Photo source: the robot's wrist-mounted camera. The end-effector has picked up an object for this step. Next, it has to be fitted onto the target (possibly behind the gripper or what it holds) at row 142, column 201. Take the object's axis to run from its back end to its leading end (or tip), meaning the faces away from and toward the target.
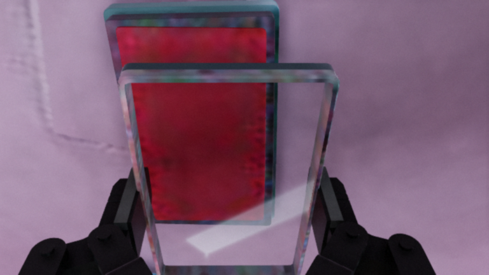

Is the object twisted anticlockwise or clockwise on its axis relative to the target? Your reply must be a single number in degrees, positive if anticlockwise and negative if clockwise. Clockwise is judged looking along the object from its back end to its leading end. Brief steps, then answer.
Across its leading end, its midline runs from (143, 190) to (311, 188)
Matched to the target, that would run from (143, 193) to (312, 185)
So it's rolled about 3° clockwise
So: -3
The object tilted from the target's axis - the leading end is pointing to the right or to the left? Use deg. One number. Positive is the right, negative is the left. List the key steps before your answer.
Leading end at (228, 189)
10 mm back along its center line: (228, 205)
If it were straight, that would be at (227, 204)
The difference has a component of 1.6 px to the right
At about 2.27 px/mm, that's 1.6 / 2.27 = 0.7 mm
Its back end leans asin(0.7 / 10) = 4° that way, so its leading end points to the left
So: -4
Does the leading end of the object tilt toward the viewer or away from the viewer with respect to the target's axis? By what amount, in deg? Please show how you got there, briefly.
If it were straight, the object would be seen about 42° from end-on
It's seen about 46° from end-on
Its back end leans 46 - 42 = 4° away from the viewer, so its leading end points toward the viewer
So: 4 degrees toward
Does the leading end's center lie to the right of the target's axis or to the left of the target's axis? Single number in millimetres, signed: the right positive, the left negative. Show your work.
Leading end at (228, 189), target at (201, 142)
Gap along the axis ≈ 23.9 mm
Pushed straight on, it lands at (230, 157)
Its miss has a component of 31.3 px to the right
Scale that way ≈ 1.98 px/mm
Offset = 31.3 / 1.98 = 15.8 mm
So: 15.8
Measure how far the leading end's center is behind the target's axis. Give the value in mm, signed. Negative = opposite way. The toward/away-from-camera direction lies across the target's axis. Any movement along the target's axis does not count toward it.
7.3
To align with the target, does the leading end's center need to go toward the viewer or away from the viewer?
Toward
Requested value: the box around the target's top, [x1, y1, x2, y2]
[100, 16, 276, 227]
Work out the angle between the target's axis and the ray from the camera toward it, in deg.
36
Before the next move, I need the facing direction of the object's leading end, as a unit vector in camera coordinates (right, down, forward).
[-0.04, -0.62, 0.78]
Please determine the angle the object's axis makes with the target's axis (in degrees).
5
